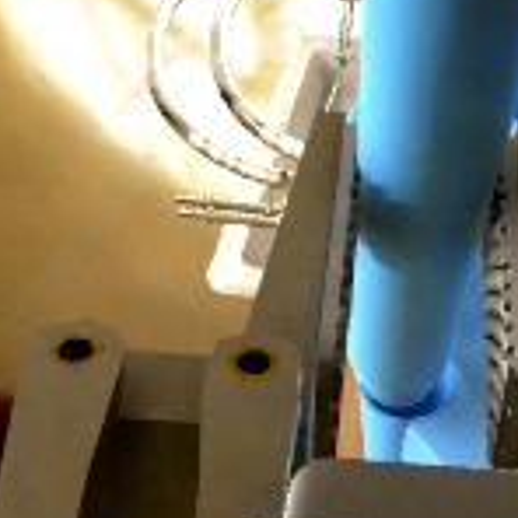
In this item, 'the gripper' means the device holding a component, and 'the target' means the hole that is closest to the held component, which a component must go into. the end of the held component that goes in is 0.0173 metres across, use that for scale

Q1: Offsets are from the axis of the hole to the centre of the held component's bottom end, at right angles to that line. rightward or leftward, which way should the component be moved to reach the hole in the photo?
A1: rightward
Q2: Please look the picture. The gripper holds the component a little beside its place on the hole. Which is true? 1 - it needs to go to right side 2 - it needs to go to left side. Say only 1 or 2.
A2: 1
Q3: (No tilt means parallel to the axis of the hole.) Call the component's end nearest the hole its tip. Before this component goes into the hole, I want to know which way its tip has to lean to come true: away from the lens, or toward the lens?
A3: Toward the lens
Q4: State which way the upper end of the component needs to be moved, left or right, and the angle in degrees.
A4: Left, 3 degrees
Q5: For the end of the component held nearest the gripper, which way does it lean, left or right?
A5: right
